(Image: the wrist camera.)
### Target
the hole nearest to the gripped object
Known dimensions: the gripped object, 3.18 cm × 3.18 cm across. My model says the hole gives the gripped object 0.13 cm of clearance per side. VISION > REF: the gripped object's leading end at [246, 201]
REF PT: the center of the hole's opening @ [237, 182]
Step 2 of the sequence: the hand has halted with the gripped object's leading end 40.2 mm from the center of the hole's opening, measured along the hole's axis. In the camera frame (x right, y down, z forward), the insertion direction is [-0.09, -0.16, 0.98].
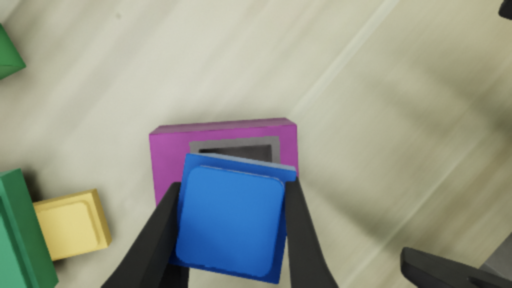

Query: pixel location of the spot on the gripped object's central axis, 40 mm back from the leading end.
[230, 219]

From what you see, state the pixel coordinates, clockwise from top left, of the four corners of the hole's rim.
[198, 149], [271, 144], [274, 213], [204, 219]

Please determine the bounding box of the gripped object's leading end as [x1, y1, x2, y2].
[198, 152, 295, 250]

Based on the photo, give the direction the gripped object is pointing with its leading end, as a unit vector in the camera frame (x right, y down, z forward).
[0.09, 0.02, 1.00]

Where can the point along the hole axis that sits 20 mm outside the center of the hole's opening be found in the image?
[239, 194]

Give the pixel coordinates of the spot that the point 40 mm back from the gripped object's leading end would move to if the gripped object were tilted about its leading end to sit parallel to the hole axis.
[256, 245]

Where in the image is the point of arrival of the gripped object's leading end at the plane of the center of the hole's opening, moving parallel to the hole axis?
[241, 175]

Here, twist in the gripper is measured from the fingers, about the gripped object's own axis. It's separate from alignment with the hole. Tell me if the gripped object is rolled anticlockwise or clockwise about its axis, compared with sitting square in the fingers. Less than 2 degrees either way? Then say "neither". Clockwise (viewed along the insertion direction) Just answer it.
Clockwise

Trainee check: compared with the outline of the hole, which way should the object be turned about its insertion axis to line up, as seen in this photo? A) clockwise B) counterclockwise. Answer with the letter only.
B

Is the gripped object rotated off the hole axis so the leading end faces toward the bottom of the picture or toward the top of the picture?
Down

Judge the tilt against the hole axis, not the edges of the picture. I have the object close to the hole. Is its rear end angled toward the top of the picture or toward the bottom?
Top

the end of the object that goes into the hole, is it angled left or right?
right

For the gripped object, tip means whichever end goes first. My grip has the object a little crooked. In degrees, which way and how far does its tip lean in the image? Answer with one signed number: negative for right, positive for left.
-10°

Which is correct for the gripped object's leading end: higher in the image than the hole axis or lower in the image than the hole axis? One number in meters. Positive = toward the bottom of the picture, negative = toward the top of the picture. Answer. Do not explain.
-0.0032

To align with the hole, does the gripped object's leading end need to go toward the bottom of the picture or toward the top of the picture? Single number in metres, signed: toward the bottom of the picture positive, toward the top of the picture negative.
0.0032

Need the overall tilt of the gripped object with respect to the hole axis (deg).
15 degrees
